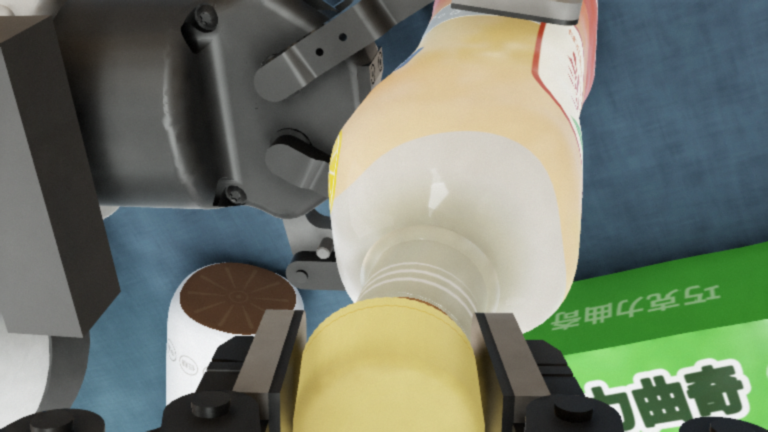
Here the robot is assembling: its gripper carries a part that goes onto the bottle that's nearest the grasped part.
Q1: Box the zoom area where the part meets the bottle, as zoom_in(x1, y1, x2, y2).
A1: zoom_in(240, 72, 600, 432)
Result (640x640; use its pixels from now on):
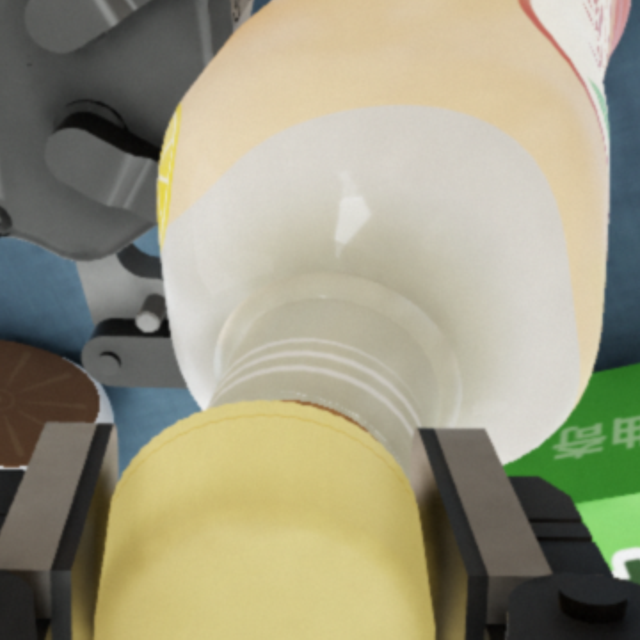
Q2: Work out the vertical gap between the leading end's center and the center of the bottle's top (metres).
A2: 0.017
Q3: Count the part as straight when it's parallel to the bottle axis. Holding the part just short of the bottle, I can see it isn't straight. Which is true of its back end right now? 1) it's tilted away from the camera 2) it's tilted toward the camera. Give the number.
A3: 2
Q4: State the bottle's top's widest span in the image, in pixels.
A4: 235
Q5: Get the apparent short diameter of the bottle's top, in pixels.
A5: 182
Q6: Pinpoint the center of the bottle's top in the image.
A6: [299, 486]
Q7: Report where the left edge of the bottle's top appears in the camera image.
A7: [188, 447]
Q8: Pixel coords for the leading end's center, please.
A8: [263, 534]
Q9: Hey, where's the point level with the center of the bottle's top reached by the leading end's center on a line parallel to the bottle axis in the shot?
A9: [299, 431]
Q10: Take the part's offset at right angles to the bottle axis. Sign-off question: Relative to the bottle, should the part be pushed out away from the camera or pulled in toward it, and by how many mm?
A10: Out away from the camera, 7 mm
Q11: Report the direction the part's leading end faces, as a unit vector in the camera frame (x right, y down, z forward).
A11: [0.00, -0.42, 0.91]
